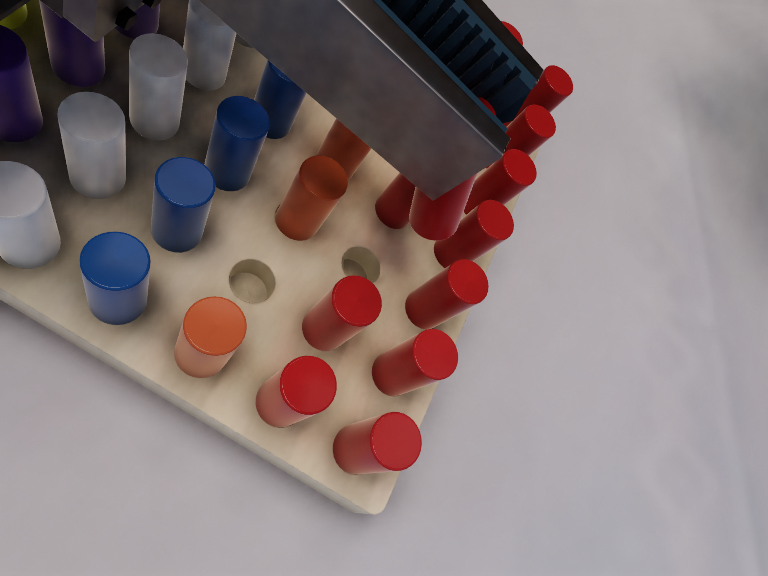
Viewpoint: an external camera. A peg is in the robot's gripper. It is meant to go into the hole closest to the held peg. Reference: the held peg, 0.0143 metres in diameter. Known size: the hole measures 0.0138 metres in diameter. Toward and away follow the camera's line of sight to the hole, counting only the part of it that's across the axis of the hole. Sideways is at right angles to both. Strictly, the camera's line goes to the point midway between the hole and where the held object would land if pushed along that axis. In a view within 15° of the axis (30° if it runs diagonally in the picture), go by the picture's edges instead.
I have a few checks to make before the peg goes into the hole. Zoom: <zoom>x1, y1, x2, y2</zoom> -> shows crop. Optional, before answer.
<zoom>300, 150, 510, 360</zoom>
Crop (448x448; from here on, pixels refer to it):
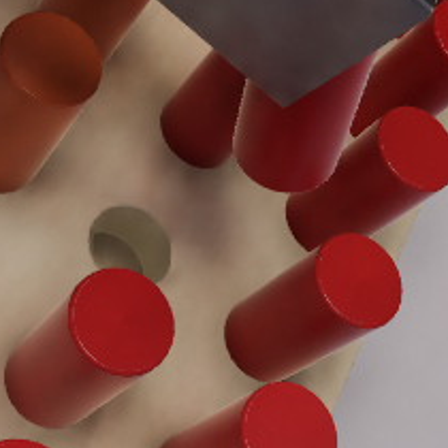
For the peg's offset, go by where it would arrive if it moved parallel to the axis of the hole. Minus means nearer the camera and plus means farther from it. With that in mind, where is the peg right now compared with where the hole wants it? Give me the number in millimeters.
+7.0 mm
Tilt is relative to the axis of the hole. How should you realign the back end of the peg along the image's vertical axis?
Tilt it down
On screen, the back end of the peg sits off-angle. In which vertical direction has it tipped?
Up
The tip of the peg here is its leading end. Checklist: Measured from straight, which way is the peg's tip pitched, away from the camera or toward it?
The tip is pitched 6° away from the camera.
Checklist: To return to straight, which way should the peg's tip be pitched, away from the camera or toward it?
The tip should be pitched 6° toward the camera.
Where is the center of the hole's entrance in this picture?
(131, 246)
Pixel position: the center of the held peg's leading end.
(284, 151)
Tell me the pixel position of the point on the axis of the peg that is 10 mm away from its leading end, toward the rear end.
(298, 104)
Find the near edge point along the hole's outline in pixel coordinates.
(102, 272)
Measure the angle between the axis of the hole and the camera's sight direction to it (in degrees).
31 deg
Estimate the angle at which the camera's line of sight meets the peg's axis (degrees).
39 deg
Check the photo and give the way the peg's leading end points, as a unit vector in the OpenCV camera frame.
[-0.10, 0.50, 0.86]
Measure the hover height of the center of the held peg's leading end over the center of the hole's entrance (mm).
34.4 mm
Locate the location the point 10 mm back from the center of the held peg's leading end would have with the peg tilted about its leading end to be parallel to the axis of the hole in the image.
(322, 117)
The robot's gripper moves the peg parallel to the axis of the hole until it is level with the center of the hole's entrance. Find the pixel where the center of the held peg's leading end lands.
(180, 244)
